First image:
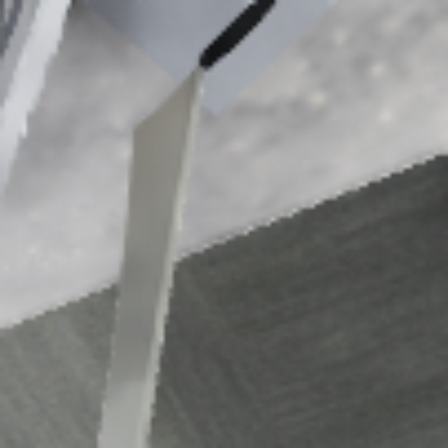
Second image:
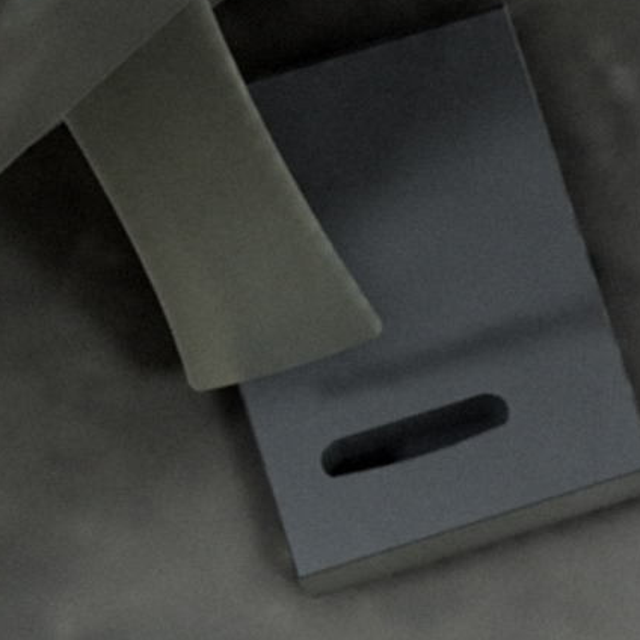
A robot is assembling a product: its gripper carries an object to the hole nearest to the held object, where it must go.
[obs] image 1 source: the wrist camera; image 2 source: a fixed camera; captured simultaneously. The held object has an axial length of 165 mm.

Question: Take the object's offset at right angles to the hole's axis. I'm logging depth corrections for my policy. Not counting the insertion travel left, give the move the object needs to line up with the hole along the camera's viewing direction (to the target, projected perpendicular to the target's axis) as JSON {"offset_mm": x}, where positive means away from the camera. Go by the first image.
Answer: {"offset_mm": -1.3}

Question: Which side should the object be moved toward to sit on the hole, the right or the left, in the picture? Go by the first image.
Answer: right

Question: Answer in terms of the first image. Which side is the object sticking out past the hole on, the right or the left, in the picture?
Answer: left

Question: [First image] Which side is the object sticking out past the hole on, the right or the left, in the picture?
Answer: left
